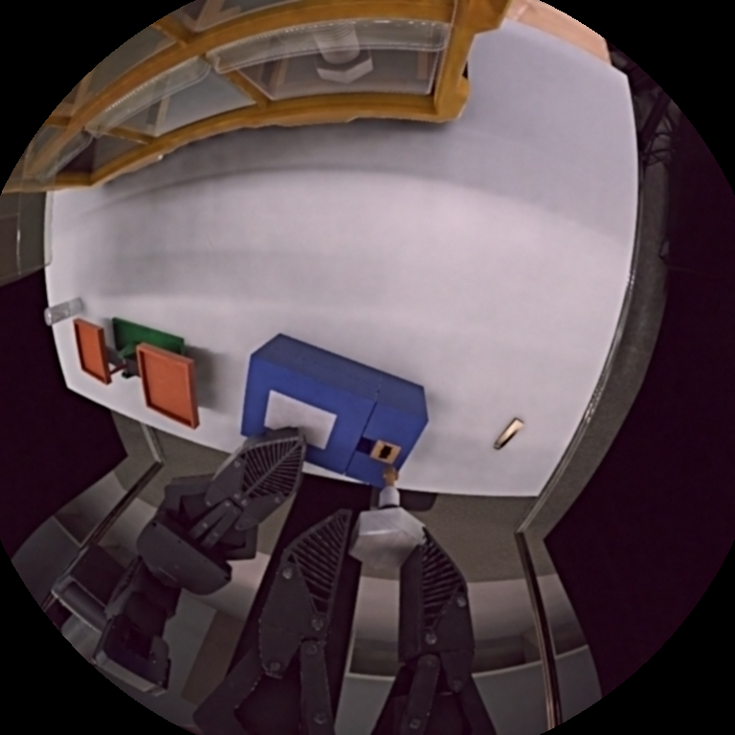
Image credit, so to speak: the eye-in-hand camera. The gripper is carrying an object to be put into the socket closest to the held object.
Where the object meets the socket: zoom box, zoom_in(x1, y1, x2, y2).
zoom_in(350, 430, 450, 530)
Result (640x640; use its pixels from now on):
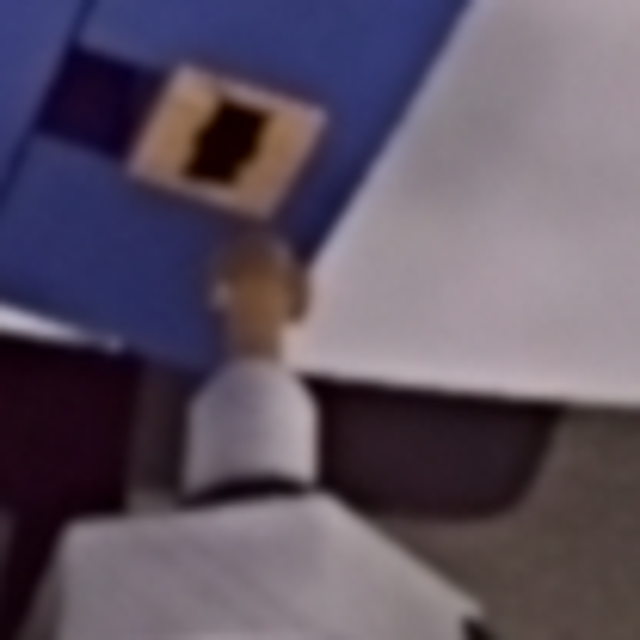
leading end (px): (259, 238)
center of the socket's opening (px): (226, 146)
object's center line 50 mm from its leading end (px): (245, 575)
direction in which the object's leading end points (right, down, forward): [0.09, -0.32, 0.94]
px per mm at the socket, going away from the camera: 6.5
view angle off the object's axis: 39 degrees
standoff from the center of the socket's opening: 11.4 mm
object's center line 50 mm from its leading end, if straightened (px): (231, 601)
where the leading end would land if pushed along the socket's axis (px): (264, 171)
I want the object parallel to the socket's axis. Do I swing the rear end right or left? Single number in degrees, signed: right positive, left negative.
-1
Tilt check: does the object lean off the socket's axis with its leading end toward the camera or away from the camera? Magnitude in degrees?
away, 5 degrees
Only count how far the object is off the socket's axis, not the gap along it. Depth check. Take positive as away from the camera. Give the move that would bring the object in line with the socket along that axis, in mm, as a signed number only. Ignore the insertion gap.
-3.5
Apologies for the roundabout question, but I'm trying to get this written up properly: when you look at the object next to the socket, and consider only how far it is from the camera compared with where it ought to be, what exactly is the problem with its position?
It's too far from the camera
